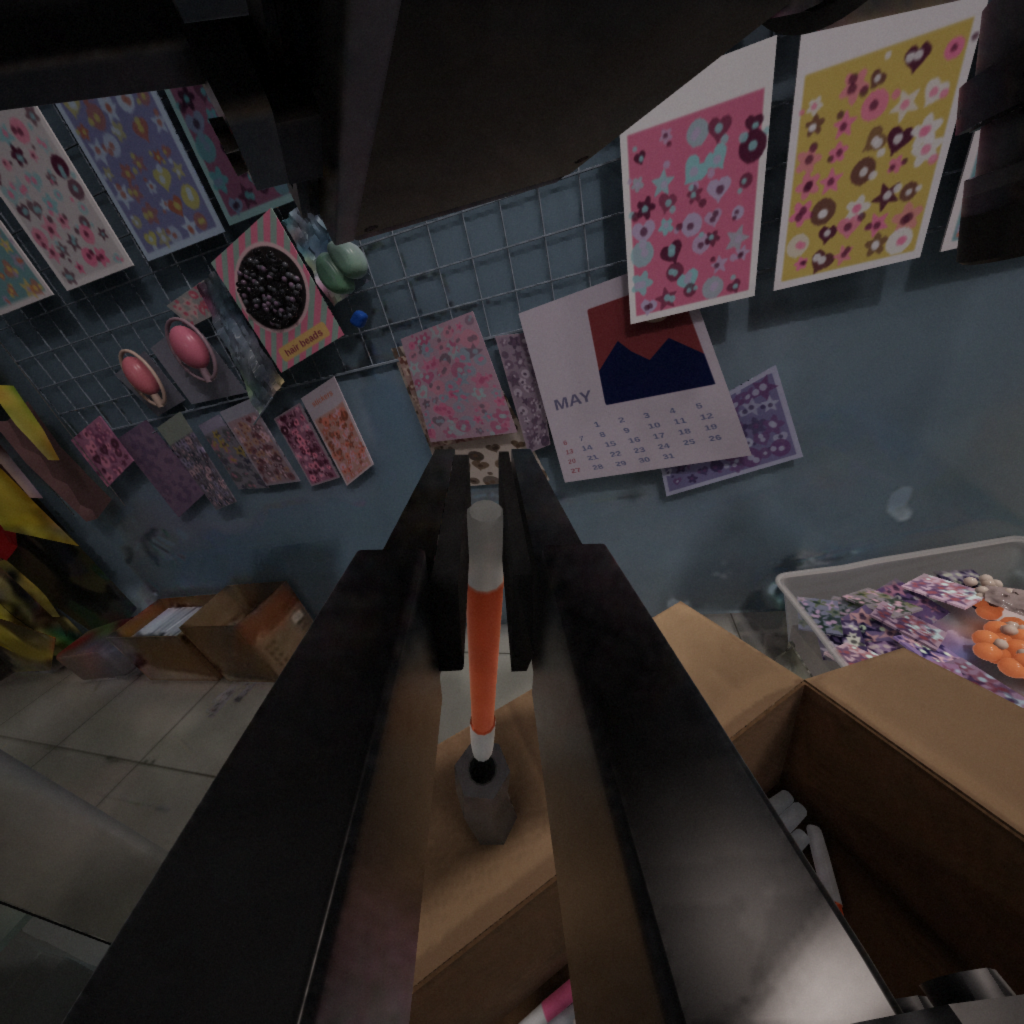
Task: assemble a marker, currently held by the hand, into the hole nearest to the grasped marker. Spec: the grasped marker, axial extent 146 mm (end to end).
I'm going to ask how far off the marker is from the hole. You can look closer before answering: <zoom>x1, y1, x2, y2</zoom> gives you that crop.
<zoom>420, 680, 570, 830</zoom>
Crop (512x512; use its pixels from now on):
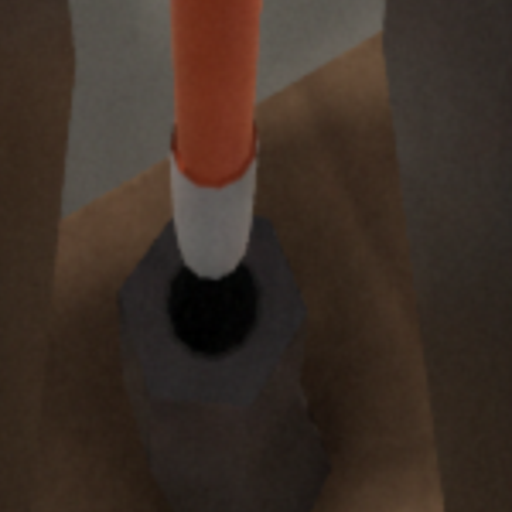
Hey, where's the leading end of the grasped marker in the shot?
(213, 242)
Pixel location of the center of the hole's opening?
(213, 301)
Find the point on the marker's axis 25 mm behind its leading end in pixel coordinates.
(214, 182)
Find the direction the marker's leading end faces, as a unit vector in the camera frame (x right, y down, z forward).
[-0.06, 0.73, 0.68]
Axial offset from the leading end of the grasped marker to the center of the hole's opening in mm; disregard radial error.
24 mm
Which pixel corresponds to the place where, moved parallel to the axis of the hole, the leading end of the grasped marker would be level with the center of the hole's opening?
(210, 322)
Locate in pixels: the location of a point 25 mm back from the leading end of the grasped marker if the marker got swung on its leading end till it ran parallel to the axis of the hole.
(216, 146)
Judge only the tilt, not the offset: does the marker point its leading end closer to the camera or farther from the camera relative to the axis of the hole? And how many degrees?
9° farther
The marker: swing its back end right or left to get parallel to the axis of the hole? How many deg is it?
0°
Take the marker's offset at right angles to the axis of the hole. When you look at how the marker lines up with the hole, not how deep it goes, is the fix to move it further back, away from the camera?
Yes
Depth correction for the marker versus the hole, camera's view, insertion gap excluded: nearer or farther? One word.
farther
